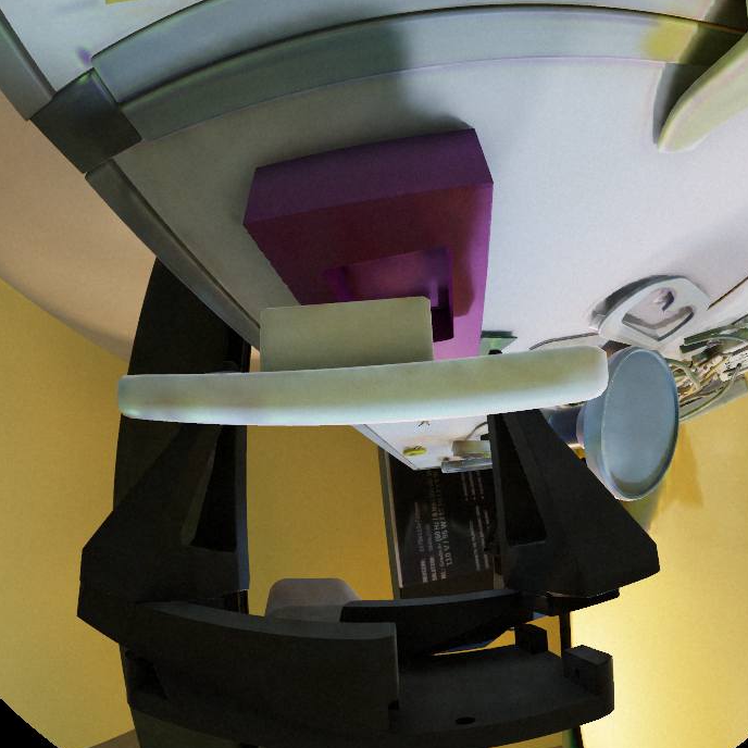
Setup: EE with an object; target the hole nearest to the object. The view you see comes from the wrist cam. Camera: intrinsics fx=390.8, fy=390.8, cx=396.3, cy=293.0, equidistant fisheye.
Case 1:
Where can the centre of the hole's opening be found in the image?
(400, 311)
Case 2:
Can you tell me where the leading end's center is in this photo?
(357, 330)
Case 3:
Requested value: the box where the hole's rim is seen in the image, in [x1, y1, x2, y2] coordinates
[326, 246, 453, 352]
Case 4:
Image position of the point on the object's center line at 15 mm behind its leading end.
(359, 387)
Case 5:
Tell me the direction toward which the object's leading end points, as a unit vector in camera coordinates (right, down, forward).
[-0.06, -0.95, 0.31]
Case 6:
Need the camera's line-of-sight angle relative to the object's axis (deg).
77.1
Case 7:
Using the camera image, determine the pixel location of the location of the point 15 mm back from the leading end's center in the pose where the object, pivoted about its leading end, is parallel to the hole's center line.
(359, 384)
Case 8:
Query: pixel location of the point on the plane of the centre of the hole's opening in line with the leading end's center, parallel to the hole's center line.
(356, 280)
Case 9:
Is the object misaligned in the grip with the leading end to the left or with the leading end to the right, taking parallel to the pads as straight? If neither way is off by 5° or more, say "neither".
neither
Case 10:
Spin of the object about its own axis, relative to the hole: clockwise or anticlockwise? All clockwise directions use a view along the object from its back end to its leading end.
clockwise
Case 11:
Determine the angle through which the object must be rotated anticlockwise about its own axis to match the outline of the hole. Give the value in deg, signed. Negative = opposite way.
6.8
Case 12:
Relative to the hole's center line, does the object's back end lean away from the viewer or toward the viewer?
away
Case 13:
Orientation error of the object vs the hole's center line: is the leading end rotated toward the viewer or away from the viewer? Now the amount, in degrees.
12.4° toward
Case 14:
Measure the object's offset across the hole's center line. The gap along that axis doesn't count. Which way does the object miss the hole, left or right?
left
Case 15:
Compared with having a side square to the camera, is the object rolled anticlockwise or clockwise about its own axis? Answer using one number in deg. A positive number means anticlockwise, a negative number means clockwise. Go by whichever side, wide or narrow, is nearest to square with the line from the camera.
6.1
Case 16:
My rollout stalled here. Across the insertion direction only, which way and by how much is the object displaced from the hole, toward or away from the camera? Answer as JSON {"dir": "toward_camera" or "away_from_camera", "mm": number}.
{"dir": "toward_camera", "mm": 20.6}
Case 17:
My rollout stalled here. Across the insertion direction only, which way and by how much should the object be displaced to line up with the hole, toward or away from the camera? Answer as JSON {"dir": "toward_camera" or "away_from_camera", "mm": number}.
{"dir": "away_from_camera", "mm": 20.6}
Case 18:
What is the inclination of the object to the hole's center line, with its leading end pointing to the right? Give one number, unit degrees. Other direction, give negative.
0.2
